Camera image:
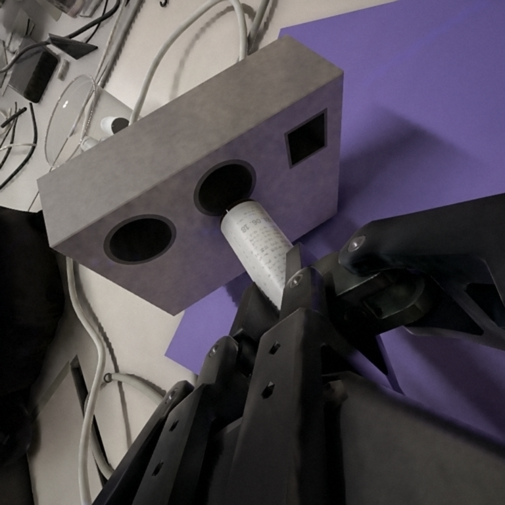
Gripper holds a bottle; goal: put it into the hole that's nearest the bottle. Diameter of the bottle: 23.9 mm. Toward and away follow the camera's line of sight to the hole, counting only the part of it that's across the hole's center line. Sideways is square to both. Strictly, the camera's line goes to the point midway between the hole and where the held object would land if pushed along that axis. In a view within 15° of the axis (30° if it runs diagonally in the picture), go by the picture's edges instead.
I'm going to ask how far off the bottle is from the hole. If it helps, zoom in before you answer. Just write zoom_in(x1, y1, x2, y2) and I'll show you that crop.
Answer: zoom_in(110, 120, 300, 310)
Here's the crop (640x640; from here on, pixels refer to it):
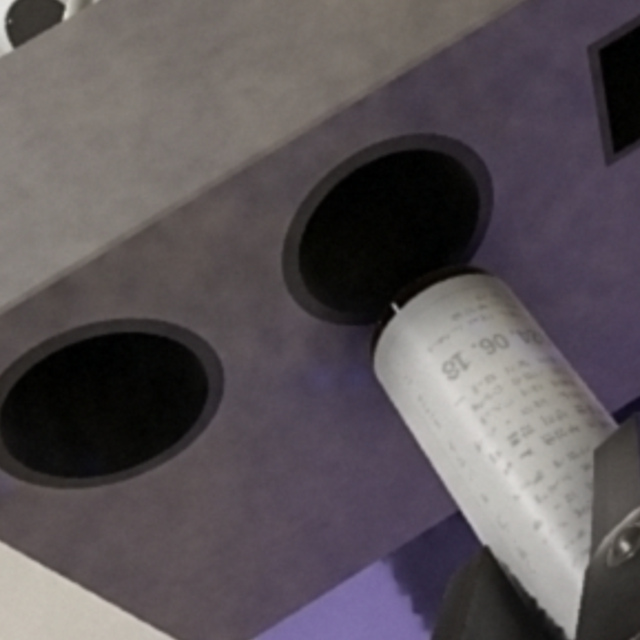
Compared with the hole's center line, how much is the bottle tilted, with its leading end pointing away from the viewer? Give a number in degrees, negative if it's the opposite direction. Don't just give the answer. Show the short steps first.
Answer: If it were straight, the bottle would be seen about 53° from end-on
It's seen about 52° from end-on
Its back end leans 53 - 52 = 1° toward the viewer, so its leading end points away from the viewer
Answer: 1
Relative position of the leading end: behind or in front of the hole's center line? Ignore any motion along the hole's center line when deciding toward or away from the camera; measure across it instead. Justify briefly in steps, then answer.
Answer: Leading end at [434, 321], hole at [392, 236]
Gap along the axis ≈ 5.2 mm
Pushed straight in, it lands at [419, 299]
Its miss has a component of 66.9 px away from the viewer
Scale that way ≈ 4.46 px/mm
Offset = 66.9 / 4.46 = 15.0 mm
Answer: Behind
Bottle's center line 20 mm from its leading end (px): [499, 413]
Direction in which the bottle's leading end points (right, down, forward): [-0.48, -0.71, 0.51]
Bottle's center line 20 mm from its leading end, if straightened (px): [499, 414]
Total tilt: 1°
